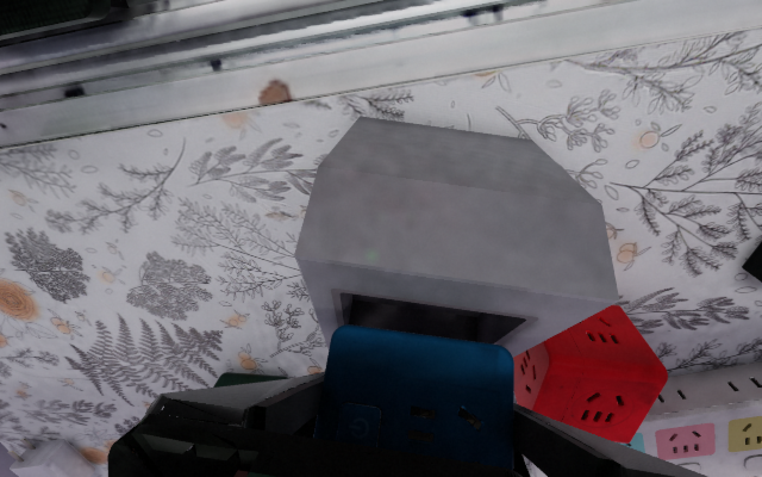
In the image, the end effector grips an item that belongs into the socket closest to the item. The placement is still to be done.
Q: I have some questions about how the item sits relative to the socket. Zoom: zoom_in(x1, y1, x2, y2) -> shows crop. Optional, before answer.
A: zoom_in(260, 157, 580, 477)
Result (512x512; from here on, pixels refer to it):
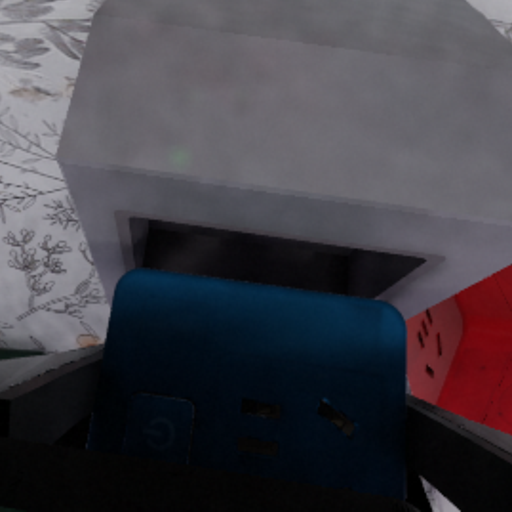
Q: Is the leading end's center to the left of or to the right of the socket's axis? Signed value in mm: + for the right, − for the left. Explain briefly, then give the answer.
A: Leading end at [251, 296], socket at [256, 275]
Gap along the axis ≈ 6.0 mm
Pushed straight in, it lands at [253, 272]
Its miss has a component of 3.3 px to the left
Scale that way ≈ 3.94 px/mm
Offset = 3.3 / 3.94 = 0.8 mm
So: -0.8
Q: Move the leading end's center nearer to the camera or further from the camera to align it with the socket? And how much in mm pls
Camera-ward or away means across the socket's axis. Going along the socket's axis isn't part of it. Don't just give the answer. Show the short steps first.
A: Leading end at [251, 296], socket at [256, 275]
Gap along the axis ≈ 6.0 mm
Pushed straight in, it lands at [253, 272]
Its miss has a component of 2.9 px nearer to the camera
Scale that way ≈ 1.08 px/mm
Offset = 2.9 / 1.08 = 2.7 mm
So: Further, 2.7 mm
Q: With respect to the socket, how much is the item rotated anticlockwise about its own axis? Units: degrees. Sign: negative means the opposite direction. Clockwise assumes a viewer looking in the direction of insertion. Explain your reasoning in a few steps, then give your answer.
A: Across its leading end, its midline runs from [141, 281] to [365, 312]
Matched to the socket, that would run from [140, 280] to [363, 312]
So it's rolled about 3° anticlockwise
So: +3
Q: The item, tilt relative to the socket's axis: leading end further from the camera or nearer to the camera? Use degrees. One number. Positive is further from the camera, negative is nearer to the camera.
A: -8
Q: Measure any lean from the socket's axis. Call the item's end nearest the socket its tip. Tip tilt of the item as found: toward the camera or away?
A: As found, the tip is tilted 8° toward the camera.
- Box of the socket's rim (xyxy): [127, 215, 429, 317]
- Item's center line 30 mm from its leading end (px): [238, 429]
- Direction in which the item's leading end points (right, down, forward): [0.14, -0.93, 0.35]
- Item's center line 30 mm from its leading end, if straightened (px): [240, 430]
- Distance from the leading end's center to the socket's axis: 2.8 mm
